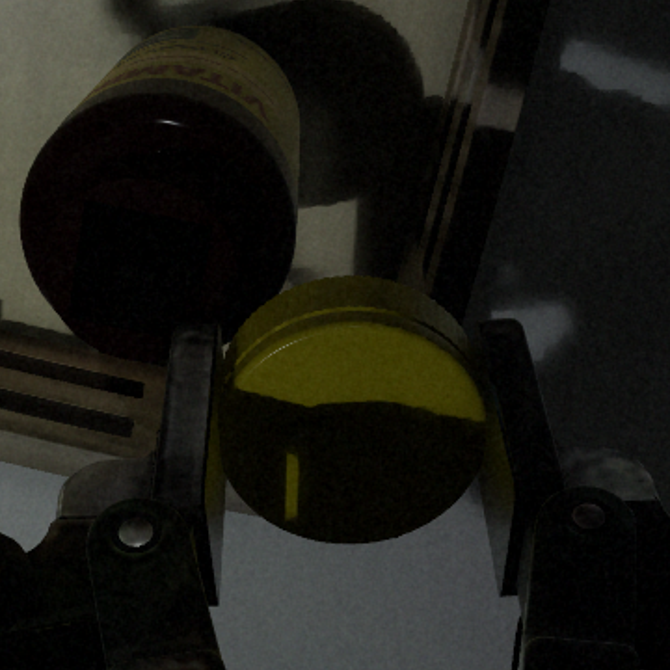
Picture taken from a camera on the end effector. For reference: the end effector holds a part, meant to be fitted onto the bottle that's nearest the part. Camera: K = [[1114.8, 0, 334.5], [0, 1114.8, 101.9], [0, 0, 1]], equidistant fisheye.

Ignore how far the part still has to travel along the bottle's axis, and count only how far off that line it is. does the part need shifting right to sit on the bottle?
no

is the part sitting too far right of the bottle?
yes

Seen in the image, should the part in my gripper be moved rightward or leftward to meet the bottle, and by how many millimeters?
Leftward, 35.4 mm

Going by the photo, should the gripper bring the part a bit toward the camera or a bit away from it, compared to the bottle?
A bit toward the camera, 8.7 mm.

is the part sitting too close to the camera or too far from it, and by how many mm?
too far from the camera, 8.7 mm

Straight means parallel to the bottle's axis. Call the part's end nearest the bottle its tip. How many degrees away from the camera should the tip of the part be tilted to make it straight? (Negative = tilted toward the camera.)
4.7°
